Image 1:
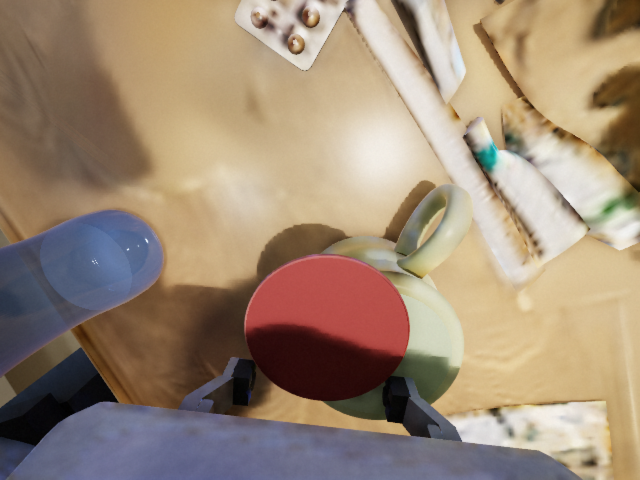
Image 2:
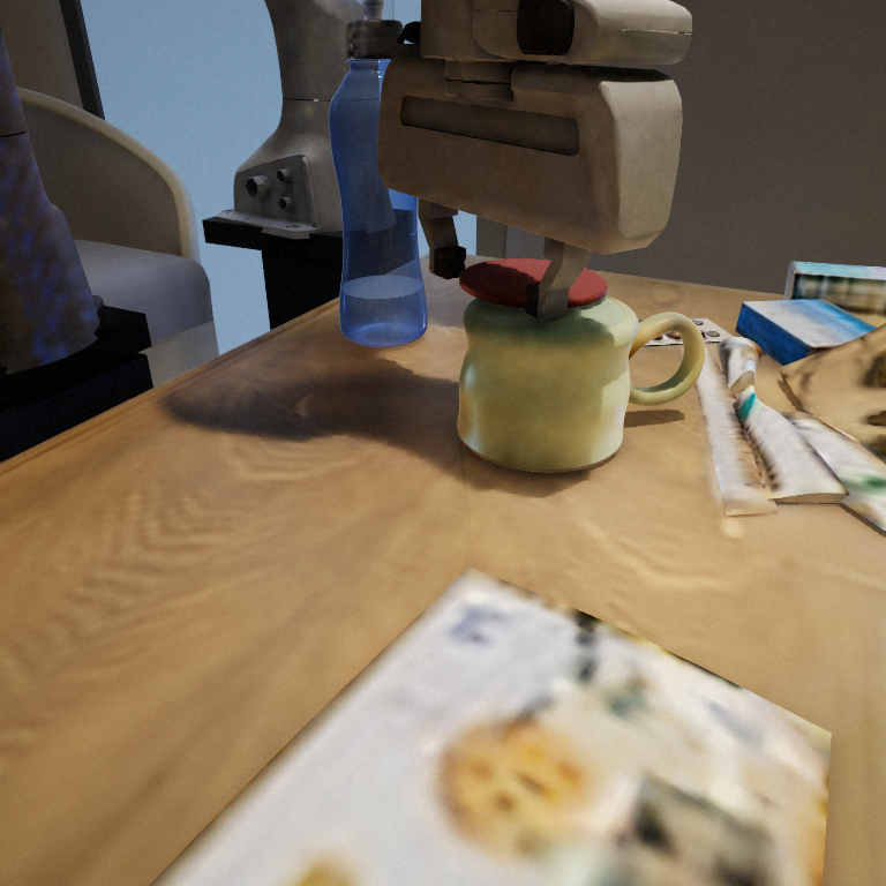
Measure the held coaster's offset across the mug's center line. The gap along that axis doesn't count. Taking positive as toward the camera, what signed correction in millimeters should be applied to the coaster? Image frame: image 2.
+33 mm

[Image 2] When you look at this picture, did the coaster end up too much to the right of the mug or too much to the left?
left
